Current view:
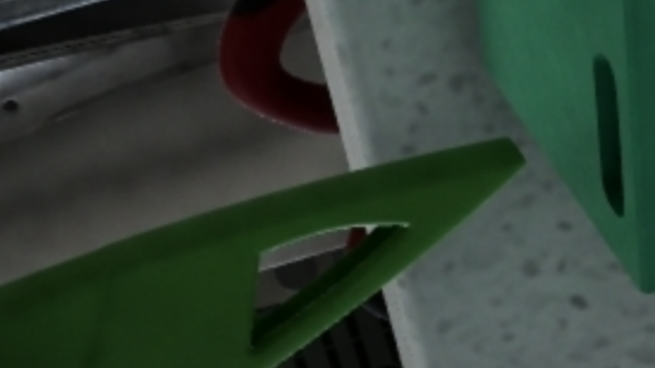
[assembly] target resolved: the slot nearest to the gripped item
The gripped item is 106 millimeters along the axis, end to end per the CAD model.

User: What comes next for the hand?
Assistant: Tilt the gripped item's tail end 14° up in the image and 3° towards the camera, pivoting on its leading end. Shift the gripped item 0.0026 m towards the camera. Then push it straight in.
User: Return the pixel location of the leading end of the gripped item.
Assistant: (518, 150)
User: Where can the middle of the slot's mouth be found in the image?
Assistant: (608, 135)
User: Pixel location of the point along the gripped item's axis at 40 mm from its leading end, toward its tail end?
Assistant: (127, 341)
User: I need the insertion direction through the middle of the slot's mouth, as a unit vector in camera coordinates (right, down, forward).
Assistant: [0.98, -0.21, -0.03]
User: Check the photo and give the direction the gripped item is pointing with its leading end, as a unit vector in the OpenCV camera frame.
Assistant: [0.89, -0.44, -0.09]
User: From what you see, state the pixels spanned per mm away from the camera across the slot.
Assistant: 3.0
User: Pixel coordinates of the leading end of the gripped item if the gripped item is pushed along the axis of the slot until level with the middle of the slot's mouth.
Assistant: (600, 132)
